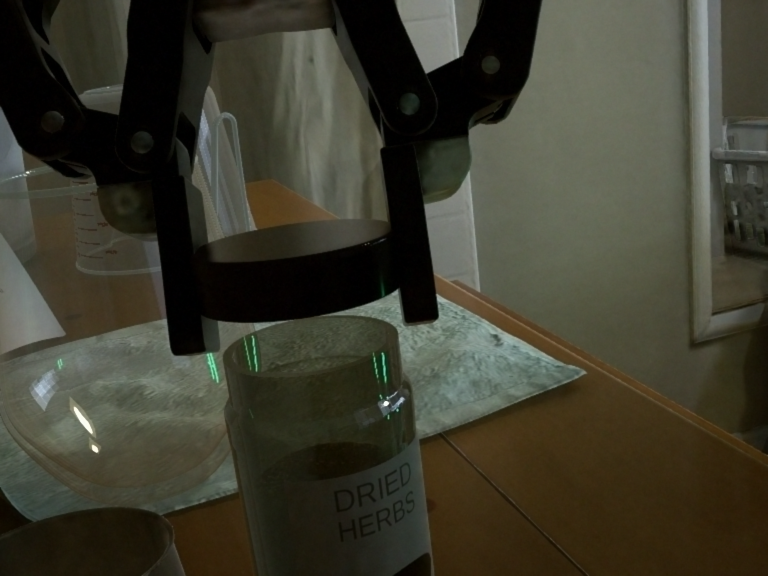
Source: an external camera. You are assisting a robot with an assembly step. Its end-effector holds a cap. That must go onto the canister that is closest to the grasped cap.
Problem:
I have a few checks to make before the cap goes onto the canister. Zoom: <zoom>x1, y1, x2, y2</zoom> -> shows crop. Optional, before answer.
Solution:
<zoom>110, 80, 460, 430</zoom>
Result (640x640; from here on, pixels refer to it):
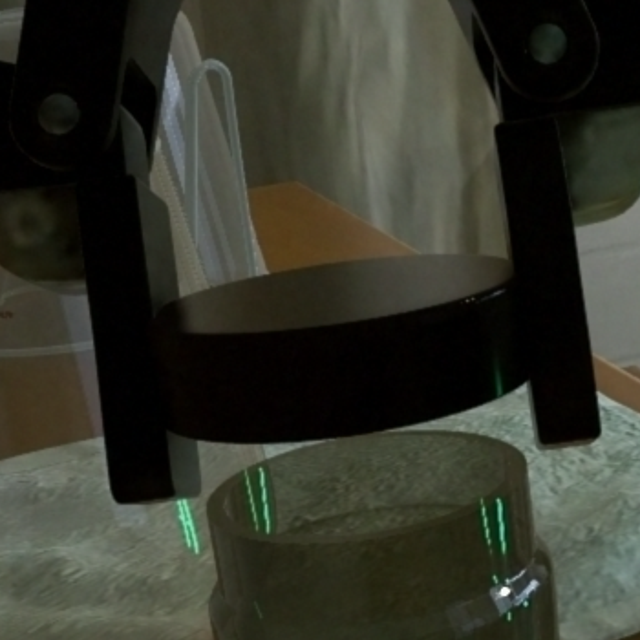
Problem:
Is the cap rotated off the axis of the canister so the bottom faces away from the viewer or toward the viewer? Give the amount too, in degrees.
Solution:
Toward, 3°
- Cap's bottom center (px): x=349, y=390
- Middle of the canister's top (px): x=367, y=482
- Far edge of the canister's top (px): x=360, y=434
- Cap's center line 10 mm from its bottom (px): x=337, y=307
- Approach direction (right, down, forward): [0.11, 0.95, 0.28]
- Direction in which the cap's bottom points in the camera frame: [0.12, 0.97, 0.23]
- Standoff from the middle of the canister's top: 11.7 mm
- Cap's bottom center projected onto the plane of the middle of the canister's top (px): x=363, y=484
